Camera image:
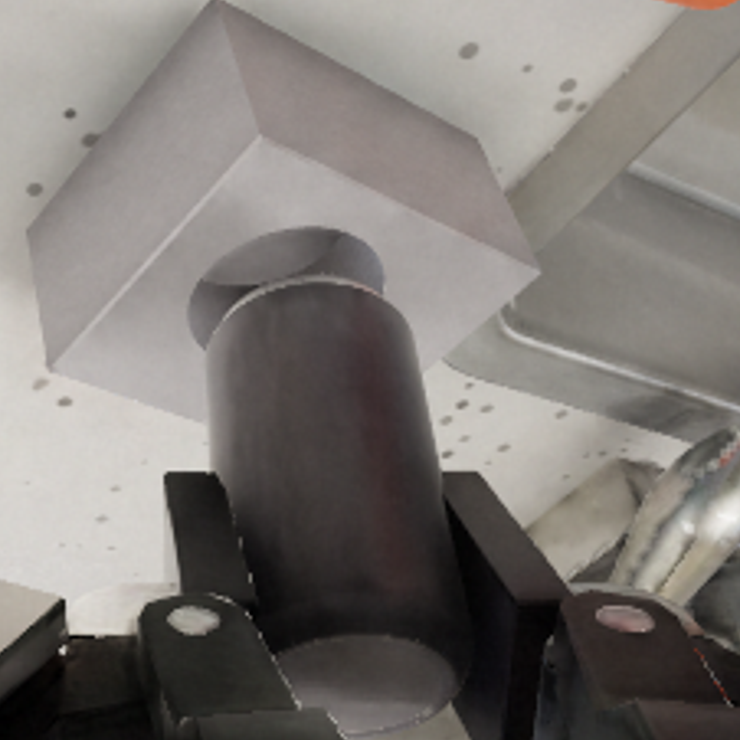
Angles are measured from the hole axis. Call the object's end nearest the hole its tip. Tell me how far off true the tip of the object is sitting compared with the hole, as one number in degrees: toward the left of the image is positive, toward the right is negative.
-7°
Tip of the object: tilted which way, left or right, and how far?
7° to the right
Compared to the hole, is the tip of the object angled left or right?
Right.
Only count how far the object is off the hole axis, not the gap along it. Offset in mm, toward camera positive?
15 mm
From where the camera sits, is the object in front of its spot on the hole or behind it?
in front
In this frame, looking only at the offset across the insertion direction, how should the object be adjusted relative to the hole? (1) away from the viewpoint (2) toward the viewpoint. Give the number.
1
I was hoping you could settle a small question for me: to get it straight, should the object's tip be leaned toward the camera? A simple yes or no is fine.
Yes
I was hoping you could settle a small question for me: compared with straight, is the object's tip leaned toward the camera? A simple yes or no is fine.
No
